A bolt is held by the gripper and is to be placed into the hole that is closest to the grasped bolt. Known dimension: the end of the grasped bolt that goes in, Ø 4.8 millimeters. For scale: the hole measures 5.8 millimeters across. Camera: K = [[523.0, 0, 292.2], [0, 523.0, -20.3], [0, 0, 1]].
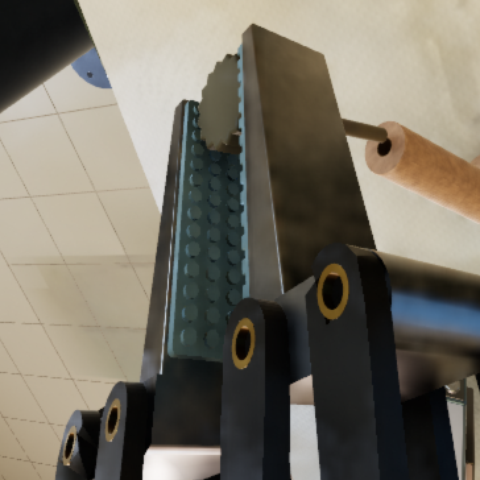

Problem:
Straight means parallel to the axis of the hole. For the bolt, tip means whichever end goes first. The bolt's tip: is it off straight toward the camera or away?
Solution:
Away, by 5°.
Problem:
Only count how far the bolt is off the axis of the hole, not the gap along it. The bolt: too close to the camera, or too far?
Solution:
Too close
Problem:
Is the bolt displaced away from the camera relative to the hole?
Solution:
No
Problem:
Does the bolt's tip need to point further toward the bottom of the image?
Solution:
Yes
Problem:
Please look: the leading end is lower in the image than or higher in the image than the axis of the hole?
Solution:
Higher
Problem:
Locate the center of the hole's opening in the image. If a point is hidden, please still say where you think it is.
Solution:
[384, 147]
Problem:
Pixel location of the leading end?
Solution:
[382, 135]
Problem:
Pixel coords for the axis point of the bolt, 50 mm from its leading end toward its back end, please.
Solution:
[252, 106]
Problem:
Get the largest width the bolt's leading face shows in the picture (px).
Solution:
16 px
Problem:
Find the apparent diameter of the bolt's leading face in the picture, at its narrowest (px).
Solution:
11 px
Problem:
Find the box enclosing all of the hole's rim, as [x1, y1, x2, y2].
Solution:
[377, 138, 391, 156]
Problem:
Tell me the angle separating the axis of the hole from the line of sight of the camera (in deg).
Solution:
47°
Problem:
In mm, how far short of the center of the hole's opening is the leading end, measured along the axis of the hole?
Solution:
4.2 mm
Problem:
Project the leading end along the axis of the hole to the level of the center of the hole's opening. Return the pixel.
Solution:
[391, 140]
